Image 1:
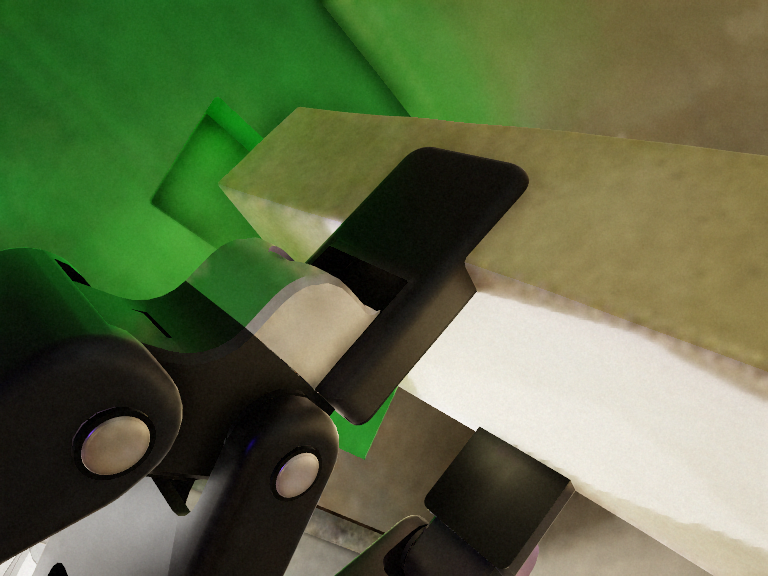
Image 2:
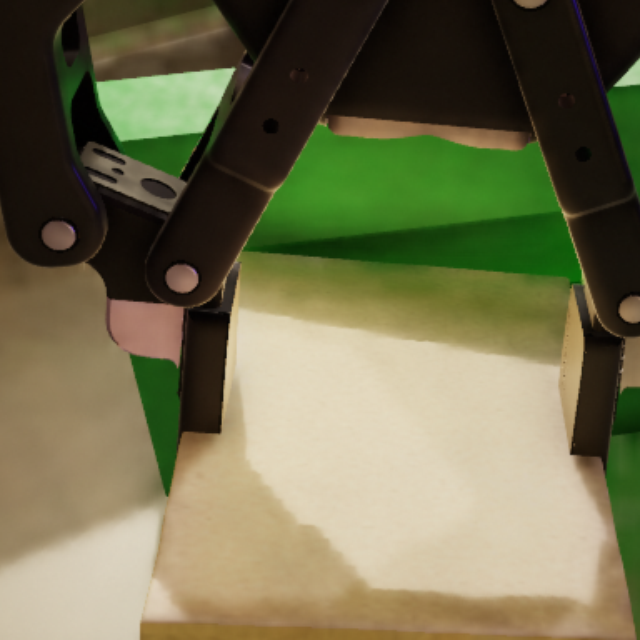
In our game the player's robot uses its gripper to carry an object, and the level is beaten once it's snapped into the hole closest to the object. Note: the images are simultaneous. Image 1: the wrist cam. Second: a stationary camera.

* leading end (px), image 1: [335, 254]
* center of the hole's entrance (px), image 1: [297, 238]
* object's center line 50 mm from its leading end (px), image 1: [504, 324]
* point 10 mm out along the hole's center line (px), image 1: [323, 242]
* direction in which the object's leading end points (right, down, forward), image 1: [-0.66, -0.29, 0.69]
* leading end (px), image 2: [395, 313]
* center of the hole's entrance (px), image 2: [415, 282]
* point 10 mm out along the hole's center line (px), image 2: [417, 311]
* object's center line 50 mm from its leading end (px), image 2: [391, 454]
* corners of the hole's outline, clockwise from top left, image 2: [231, 249], [582, 208], [589, 312], [252, 354]
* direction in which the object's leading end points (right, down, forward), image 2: [-0.12, -0.41, 0.91]
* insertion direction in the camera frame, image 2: [-0.15, -0.53, 0.83]
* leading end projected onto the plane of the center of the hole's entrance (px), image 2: [393, 283]
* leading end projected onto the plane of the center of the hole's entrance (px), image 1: [308, 249]

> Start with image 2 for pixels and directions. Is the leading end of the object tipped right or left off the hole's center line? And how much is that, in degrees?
right, 2°

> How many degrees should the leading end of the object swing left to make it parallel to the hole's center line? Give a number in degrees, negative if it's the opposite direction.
2

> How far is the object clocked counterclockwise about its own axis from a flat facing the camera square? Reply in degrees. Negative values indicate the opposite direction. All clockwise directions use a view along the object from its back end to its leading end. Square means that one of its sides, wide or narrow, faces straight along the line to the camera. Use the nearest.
-4

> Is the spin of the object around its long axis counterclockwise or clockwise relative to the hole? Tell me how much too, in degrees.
clockwise, 12°

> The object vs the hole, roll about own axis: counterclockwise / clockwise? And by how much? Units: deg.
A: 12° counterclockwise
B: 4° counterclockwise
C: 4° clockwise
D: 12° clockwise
D

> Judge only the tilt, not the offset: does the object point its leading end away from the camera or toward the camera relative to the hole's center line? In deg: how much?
away, 8°

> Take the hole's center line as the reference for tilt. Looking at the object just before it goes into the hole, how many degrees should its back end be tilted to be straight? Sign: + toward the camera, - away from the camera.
-8°
